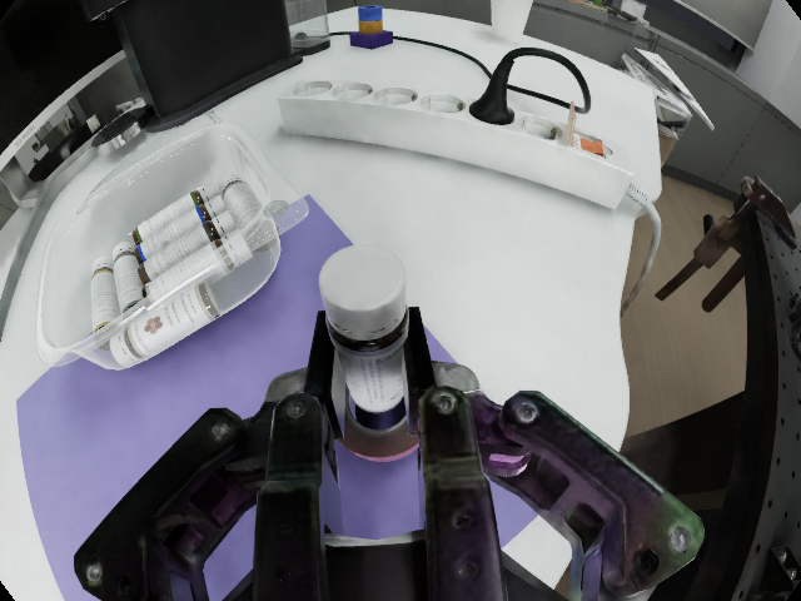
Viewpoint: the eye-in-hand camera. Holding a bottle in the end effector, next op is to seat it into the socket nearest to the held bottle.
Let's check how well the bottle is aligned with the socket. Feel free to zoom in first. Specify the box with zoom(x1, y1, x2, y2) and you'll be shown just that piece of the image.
zoom(210, 210, 470, 470)
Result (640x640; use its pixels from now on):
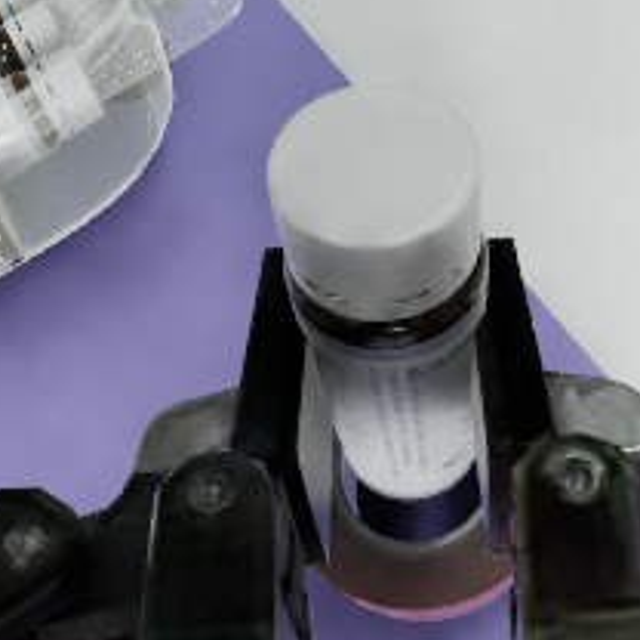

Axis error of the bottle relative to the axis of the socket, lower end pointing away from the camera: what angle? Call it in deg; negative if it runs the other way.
-5

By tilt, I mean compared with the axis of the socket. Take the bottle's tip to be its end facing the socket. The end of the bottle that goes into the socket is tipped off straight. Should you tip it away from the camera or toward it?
away

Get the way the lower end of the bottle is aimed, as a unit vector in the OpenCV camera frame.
[-0.01, 0.58, 0.81]

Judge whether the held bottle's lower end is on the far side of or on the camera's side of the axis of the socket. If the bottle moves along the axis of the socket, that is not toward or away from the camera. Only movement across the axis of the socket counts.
far side

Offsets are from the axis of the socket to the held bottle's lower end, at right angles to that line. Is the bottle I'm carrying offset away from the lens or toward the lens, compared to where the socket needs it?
It's offset away from the lens.

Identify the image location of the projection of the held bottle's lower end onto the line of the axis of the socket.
(415,465)

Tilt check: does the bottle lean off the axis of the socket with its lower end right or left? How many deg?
1° left

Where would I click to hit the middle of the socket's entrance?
(415,467)

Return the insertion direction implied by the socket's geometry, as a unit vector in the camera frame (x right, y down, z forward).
[-0.01, 0.51, 0.86]

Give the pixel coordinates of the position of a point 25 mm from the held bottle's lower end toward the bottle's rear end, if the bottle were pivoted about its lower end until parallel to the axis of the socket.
(402,395)

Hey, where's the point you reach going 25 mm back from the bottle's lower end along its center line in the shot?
(402,382)

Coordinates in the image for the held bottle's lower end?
(411,441)

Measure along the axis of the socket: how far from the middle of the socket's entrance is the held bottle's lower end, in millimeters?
Can't tell exactly when looking along the axis: roughly 0 to 6 mm. A side view would settle it.

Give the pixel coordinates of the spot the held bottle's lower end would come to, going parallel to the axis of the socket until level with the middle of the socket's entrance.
(412,443)
